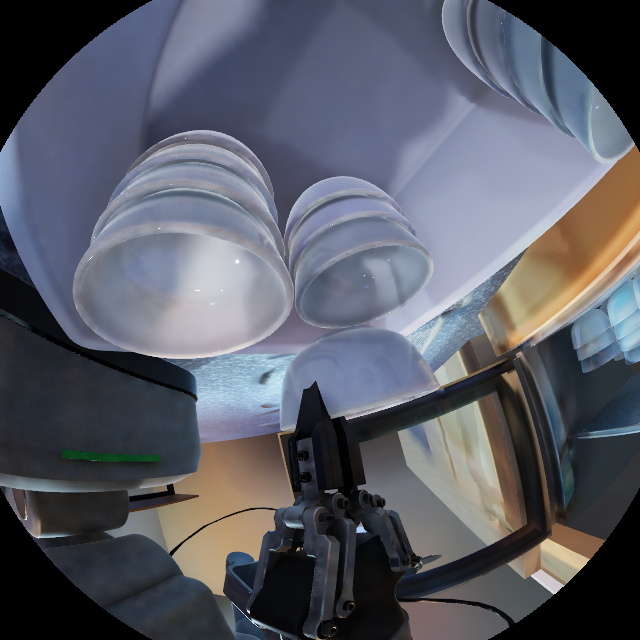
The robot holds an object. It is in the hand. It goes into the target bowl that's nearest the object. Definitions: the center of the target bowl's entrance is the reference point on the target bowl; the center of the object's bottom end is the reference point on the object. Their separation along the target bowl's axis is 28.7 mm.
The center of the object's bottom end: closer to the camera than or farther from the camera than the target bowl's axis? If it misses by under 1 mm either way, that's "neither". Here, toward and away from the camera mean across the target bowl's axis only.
Farther
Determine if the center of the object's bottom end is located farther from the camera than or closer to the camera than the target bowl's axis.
Farther
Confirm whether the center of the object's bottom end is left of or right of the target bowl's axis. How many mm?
Left, 30.4 mm
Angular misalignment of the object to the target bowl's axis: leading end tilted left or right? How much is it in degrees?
Right, 1 degree
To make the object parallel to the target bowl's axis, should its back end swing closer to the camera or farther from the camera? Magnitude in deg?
Closer, 1 degree
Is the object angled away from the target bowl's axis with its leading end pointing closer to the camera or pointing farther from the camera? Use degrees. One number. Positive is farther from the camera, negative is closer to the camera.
-1
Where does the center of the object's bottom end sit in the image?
[342, 342]
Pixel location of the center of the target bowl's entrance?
[368, 293]
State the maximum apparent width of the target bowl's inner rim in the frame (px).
136 px
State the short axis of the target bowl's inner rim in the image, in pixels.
69 px
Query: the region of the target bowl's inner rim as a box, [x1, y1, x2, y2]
[300, 245, 430, 326]
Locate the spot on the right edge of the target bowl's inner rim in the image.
[430, 273]
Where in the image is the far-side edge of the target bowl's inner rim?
[373, 320]
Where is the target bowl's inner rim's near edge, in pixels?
[359, 251]
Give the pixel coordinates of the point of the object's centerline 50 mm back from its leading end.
[360, 407]
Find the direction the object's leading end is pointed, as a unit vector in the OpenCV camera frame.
[-0.22, -0.88, 0.42]
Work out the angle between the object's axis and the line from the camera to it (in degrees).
71 degrees
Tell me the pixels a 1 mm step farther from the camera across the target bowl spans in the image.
0.6
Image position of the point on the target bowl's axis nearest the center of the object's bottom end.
[380, 326]
